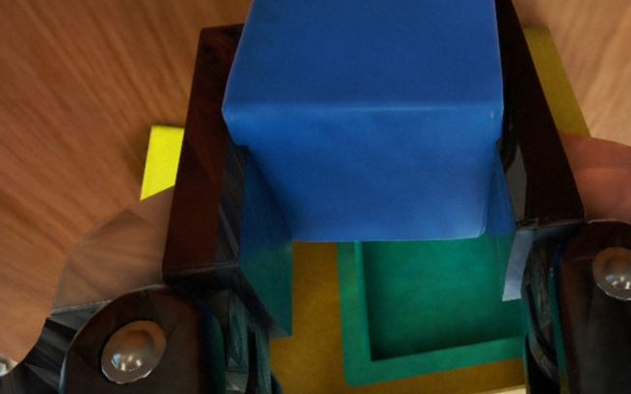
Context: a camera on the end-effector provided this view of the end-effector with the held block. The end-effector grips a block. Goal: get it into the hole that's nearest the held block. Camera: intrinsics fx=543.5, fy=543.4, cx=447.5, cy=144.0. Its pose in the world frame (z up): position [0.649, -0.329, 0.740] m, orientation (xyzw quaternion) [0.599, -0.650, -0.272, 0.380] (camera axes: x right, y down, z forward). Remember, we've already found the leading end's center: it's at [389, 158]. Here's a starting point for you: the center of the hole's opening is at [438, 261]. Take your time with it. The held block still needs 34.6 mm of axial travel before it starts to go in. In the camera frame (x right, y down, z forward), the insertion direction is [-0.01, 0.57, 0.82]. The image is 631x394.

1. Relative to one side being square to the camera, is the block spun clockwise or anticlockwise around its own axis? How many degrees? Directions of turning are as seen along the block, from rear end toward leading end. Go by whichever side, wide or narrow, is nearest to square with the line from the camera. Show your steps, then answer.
Across its leading end, its midline runs from [298, 159] to [480, 157]
Square to the camera, that would run from [297, 171] to [479, 145]
So it's rolled about 9° clockwise
Final answer: clockwise, 9°
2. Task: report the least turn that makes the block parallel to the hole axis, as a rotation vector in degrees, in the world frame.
[0, -2, 0]
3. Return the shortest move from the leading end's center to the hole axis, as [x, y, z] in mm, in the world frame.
[0.0, -7.1, 4.7]
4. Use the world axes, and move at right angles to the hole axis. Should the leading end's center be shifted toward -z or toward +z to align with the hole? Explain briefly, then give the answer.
Move to the right ≈ 7.4 mm, along [0.00, -1.00, 0.06]
Move further from the camera ≈ -4.3 mm, along [0.00, -0.06, -1.00]
z: 7.4 × 0.06 + -4.3 × -1.0 = 4.7 mm
Final answer: +z
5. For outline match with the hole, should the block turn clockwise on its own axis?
no
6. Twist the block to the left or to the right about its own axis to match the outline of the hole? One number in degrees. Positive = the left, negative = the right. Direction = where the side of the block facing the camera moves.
-9
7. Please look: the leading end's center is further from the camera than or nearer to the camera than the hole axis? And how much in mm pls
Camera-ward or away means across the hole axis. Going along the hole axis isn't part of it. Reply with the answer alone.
further, 4.3 mm
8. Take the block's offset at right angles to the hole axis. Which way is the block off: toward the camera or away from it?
Away from the camera, 4.3 mm.
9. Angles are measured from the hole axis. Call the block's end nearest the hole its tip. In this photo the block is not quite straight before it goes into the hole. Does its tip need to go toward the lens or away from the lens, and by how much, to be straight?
Away from the lens, 2°
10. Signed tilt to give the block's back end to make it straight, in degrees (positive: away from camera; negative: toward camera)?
-2°
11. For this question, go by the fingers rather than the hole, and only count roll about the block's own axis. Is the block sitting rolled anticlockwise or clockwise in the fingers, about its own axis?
clockwise
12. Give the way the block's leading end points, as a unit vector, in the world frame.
[-1.00, 0.00, 0.03]
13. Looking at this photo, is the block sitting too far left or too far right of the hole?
It's sitting too far left.
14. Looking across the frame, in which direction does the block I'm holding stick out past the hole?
To the left.
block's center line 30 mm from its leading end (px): [368, 13]
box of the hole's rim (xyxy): [351, 179, 540, 363]
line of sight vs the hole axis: 23°
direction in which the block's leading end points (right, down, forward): [0.00, 0.59, 0.81]
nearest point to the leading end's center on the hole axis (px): [437, 176]
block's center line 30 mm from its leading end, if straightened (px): [369, 18]
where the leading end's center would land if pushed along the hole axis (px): [402, 246]
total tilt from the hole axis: 2°
